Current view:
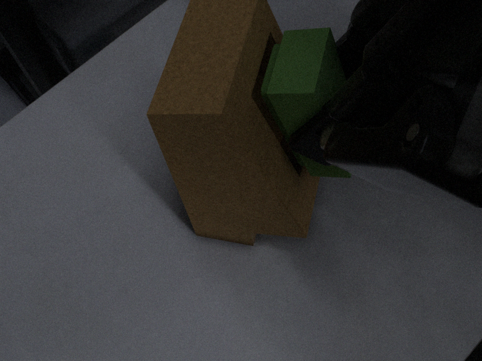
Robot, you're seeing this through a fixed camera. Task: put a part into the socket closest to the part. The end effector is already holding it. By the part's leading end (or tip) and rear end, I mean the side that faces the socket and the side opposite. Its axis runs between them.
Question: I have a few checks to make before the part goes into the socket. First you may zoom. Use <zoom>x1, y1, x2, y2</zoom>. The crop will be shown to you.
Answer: <zoom>192, 0, 482, 290</zoom>
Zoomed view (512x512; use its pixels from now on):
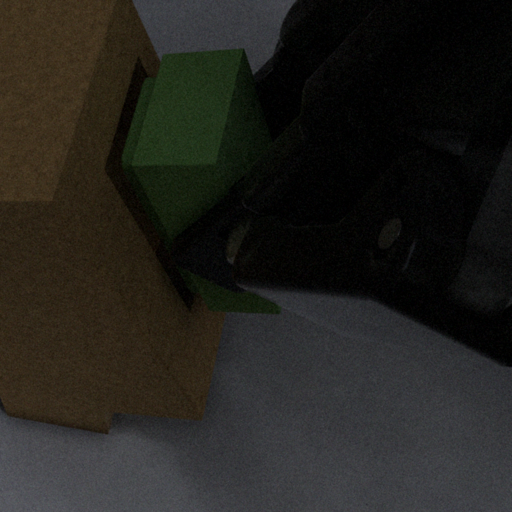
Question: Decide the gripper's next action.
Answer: Shift the part 1.9 mm away from the viewer. Then slide it straight in.
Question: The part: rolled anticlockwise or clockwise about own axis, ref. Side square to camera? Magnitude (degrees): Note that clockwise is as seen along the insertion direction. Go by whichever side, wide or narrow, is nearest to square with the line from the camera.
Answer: 36° clockwise
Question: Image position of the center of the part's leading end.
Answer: [170, 192]
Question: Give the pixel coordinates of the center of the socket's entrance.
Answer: [166, 193]
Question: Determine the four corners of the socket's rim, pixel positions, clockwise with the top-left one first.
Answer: [138, 55], [213, 212], [190, 312], [104, 169]
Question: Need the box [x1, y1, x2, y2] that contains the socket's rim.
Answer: [104, 55, 213, 312]
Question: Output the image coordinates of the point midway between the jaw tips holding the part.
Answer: [221, 209]
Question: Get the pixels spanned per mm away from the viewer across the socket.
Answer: 1.5
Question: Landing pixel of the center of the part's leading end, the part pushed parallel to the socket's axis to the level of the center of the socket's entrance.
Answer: [163, 192]
